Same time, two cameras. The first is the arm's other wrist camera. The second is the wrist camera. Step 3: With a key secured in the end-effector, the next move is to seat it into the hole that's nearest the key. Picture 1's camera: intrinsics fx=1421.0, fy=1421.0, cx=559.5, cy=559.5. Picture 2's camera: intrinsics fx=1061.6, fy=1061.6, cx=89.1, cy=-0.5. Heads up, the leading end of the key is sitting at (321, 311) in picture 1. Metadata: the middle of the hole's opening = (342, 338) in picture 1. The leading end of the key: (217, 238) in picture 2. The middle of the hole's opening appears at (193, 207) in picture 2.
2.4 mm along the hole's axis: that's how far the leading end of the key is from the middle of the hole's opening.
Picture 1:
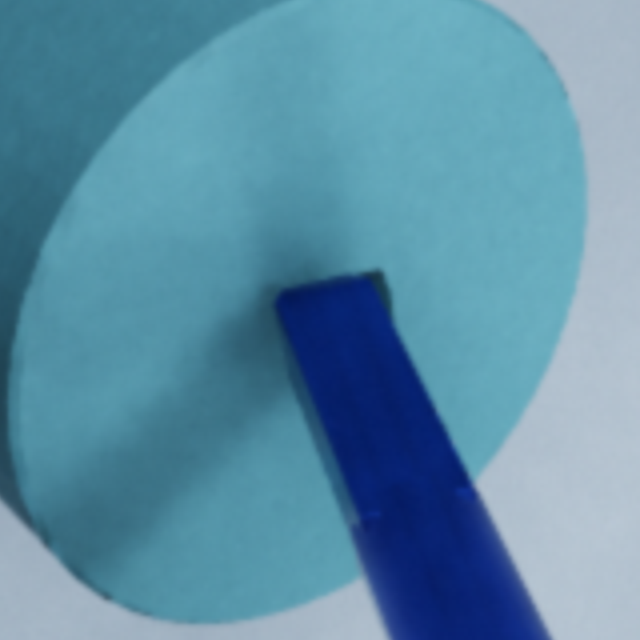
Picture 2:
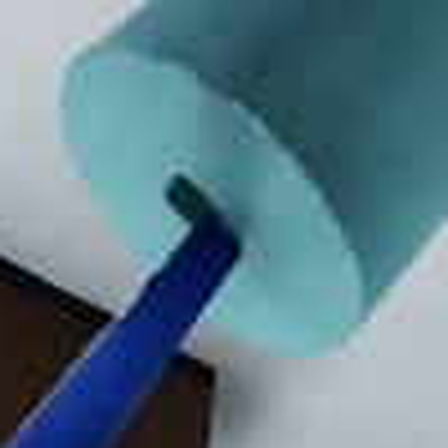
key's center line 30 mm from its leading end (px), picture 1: (425, 546)
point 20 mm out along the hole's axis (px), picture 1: (495, 453)
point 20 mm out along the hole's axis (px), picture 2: (108, 292)
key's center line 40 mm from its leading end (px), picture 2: (89, 406)
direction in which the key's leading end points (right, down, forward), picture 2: [0.49, -0.33, 0.81]
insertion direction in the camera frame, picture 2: [0.68, -0.53, 0.51]
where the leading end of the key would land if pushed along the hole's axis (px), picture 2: (227, 228)
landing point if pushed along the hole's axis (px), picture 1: (303, 298)
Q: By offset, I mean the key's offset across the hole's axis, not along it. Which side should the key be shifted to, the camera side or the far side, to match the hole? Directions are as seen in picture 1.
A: The far side, 6.6 mm.
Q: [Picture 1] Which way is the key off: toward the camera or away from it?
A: Toward the camera, 6.6 mm.
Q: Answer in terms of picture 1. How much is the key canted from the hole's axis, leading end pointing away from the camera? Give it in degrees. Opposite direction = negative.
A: 17
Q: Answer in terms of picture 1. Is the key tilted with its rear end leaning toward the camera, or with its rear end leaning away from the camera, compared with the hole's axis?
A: toward
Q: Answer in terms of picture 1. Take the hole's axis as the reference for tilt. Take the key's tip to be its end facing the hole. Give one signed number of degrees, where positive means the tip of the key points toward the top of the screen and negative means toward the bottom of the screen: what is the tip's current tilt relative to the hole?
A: 17
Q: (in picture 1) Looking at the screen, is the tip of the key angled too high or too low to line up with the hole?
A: Too high
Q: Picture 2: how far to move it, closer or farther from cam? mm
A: farther, 3.1 mm
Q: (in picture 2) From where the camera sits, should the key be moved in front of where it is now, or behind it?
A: behind
